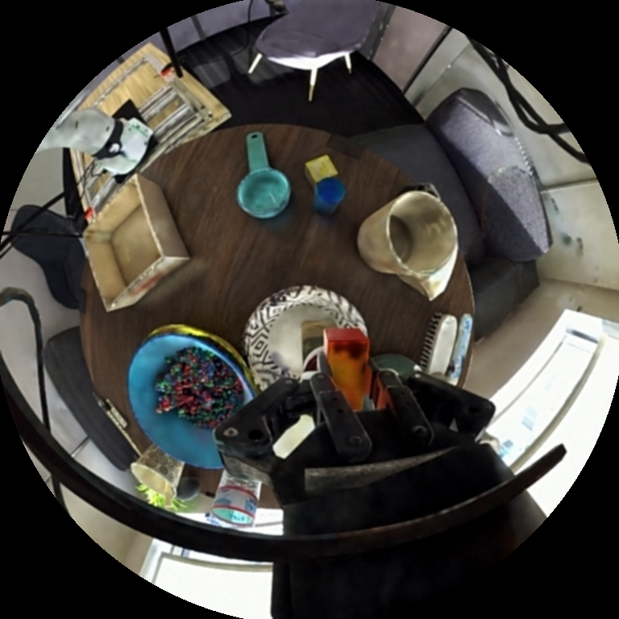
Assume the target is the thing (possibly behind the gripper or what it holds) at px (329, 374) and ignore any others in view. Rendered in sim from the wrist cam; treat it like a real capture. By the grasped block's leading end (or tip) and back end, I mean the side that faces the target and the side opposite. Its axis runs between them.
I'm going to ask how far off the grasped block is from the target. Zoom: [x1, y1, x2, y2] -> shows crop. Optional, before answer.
[250, 300, 370, 420]
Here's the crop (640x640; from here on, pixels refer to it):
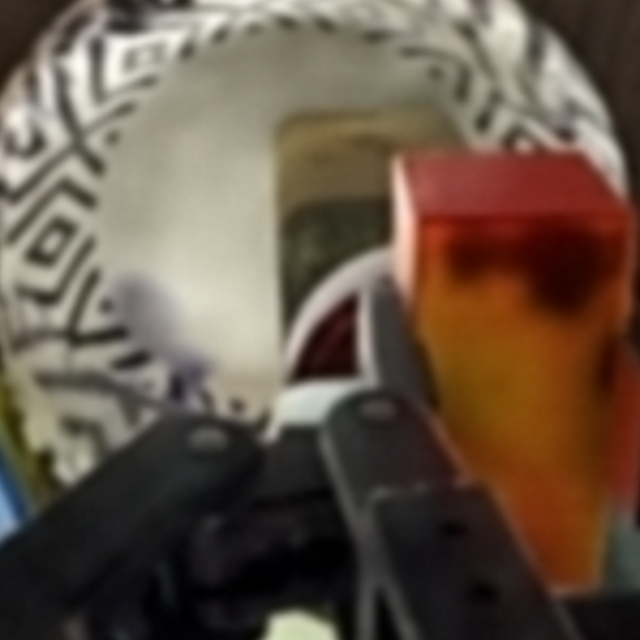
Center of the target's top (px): [426, 397]
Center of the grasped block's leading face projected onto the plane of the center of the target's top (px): [482, 329]
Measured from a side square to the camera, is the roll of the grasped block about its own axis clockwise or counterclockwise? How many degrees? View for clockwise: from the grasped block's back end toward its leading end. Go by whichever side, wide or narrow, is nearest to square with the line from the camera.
21° clockwise
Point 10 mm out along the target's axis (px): [435, 427]
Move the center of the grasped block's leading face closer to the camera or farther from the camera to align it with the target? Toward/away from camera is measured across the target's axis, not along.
Farther
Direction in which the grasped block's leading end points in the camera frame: [-0.02, -0.20, 0.98]
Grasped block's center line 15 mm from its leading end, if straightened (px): [502, 375]
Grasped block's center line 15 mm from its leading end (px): [500, 376]
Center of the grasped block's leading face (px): [483, 332]
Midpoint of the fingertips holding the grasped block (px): [491, 336]
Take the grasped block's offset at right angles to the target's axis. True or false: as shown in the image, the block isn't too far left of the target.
True
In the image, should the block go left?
Yes
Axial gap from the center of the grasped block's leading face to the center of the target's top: 1 mm
